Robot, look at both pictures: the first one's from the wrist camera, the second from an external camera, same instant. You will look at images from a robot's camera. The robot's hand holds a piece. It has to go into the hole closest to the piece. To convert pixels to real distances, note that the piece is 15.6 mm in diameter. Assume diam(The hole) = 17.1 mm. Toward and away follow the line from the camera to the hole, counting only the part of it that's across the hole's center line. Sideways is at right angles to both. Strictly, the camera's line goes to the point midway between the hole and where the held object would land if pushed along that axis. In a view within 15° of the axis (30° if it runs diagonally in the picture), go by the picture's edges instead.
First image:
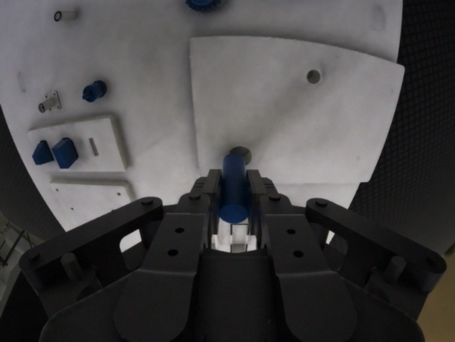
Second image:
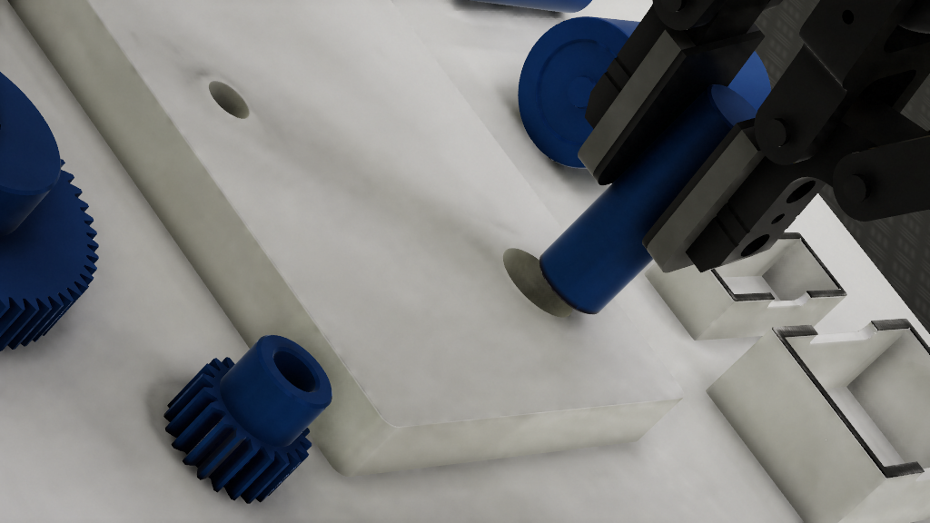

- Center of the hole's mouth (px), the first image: (239, 157)
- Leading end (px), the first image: (233, 162)
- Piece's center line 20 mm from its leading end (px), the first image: (233, 179)
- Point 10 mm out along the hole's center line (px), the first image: (240, 165)
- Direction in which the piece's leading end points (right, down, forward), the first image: [0.03, -0.58, 0.82]
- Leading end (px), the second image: (568, 284)
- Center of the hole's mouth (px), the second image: (538, 282)
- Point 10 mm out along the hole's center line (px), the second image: (572, 248)
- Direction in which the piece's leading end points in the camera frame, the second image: [-0.63, 0.64, 0.43]
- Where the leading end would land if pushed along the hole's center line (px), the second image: (555, 298)
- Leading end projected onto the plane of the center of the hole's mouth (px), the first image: (233, 159)
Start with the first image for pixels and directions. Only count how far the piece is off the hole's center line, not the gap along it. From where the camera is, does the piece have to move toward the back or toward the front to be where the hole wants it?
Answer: front
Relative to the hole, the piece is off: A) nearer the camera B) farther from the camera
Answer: B
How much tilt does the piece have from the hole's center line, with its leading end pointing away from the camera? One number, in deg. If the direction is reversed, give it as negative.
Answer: +1
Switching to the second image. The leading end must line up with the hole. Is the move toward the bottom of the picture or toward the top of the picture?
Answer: Up
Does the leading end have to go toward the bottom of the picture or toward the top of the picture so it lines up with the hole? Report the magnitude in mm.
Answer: Up, 4.5 mm
